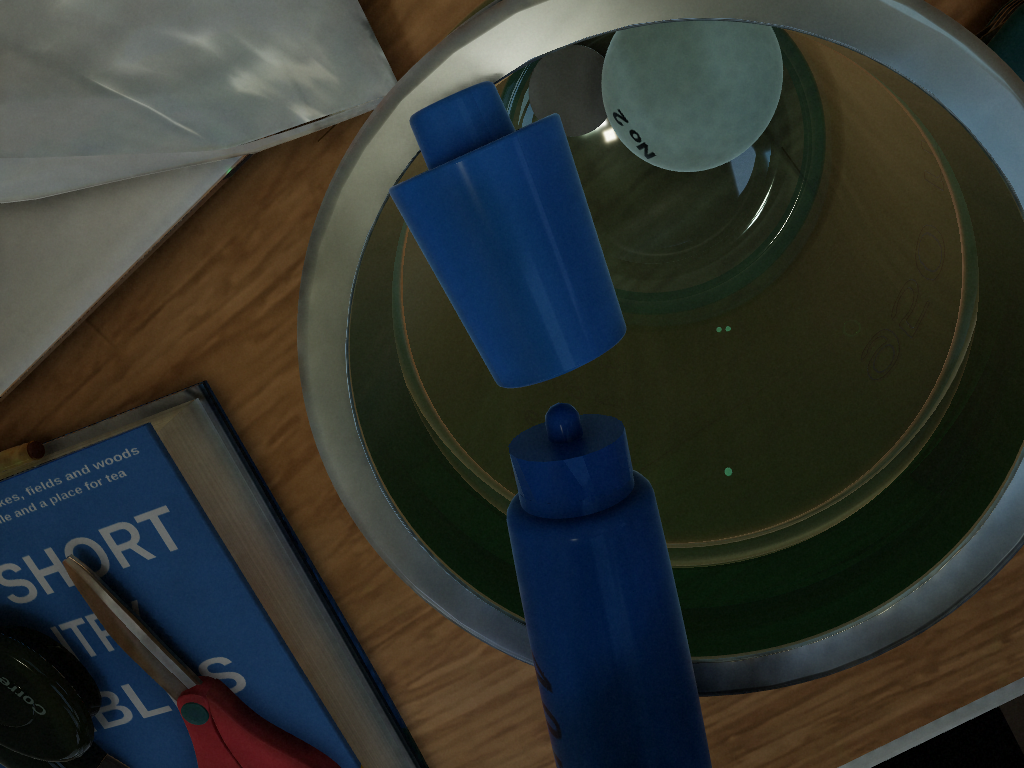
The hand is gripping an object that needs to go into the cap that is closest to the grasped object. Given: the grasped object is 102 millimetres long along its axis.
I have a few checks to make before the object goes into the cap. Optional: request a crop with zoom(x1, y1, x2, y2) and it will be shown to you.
zoom(400, 198, 970, 768)
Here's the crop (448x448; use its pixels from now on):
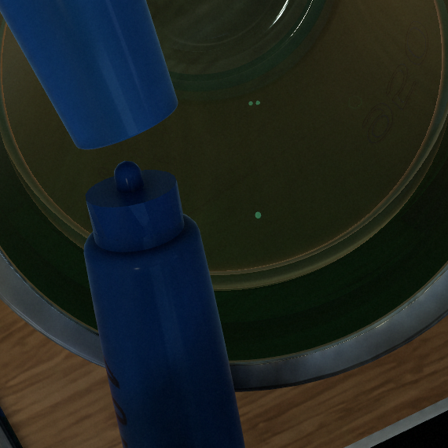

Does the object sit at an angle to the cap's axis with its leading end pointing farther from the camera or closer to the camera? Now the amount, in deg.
Closer, 2°

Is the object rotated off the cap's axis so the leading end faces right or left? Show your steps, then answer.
Leading end at (125, 161)
30 mm back along its center line: (165, 355)
If it were straight, that would be at (206, 347)
The difference has a component of 41.8 px left
At about 7.0 px/mm, that's 41.8 / 7.0 = 6.0 mm
Its rear end leans asin(6.0 / 30) = 12° that way, so its leading end points right
Answer: Right

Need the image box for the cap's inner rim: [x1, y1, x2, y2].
[81, 102, 173, 147]

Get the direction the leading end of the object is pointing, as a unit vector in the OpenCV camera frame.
[-0.21, -0.93, -0.29]

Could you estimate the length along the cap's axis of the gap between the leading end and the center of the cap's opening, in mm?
4.6 mm

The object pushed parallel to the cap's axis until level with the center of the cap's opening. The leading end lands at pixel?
(111, 130)

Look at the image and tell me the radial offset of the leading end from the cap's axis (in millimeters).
2.2 mm
